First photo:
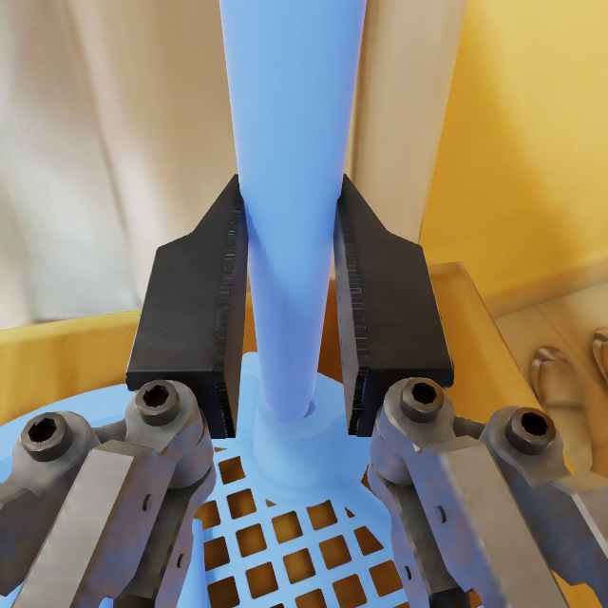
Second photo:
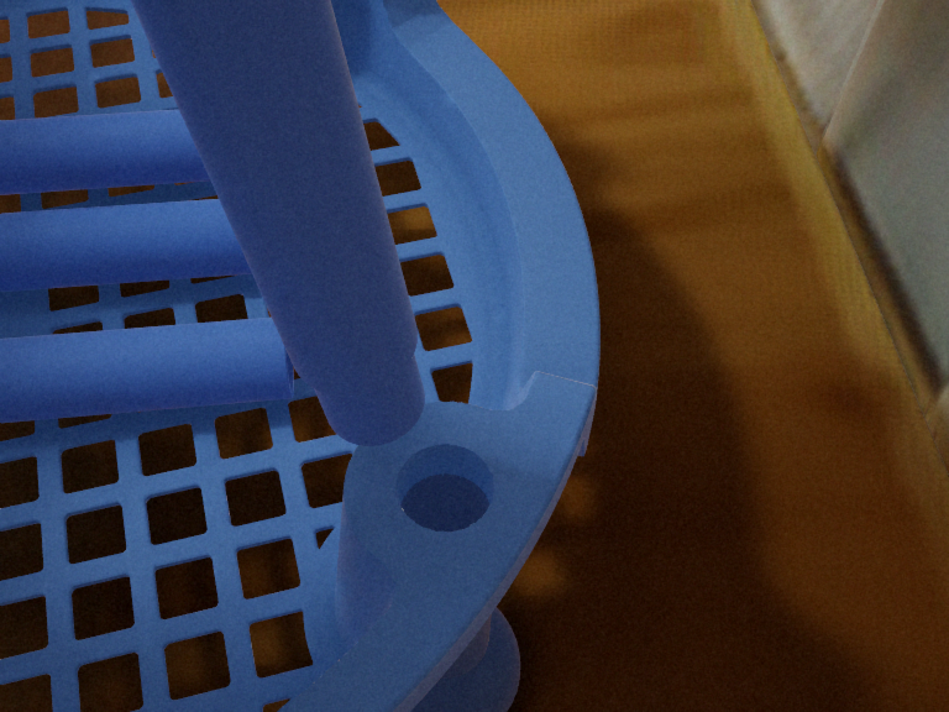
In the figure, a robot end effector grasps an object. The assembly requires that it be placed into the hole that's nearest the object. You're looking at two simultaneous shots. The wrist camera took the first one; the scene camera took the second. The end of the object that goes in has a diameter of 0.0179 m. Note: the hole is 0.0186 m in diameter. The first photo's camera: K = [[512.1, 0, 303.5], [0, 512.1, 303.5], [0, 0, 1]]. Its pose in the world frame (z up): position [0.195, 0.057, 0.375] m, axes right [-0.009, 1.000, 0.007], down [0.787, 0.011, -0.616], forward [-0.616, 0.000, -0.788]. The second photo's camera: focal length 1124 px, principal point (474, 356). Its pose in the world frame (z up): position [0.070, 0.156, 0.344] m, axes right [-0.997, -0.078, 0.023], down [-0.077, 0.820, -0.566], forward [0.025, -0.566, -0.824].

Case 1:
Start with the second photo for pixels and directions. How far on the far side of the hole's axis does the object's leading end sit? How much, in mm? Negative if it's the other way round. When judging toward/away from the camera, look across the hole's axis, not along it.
5.8
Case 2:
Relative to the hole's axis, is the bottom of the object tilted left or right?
Right
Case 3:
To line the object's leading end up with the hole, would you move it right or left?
Right
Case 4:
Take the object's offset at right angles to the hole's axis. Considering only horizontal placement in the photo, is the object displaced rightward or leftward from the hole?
It's displaced leftward.
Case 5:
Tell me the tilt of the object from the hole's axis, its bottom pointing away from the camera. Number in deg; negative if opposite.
0
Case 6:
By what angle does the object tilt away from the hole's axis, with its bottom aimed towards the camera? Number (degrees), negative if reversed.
0
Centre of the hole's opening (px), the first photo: (297, 400)
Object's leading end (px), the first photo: (288, 404)
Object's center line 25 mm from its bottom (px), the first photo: (288, 382)
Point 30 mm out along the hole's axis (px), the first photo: (297, 368)
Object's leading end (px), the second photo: (376, 404)
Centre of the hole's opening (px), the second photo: (445, 486)
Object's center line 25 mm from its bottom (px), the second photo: (347, 324)
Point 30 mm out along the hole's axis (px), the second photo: (445, 403)
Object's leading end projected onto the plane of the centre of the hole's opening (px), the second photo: (381, 463)
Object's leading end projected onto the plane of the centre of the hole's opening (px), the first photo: (288, 425)
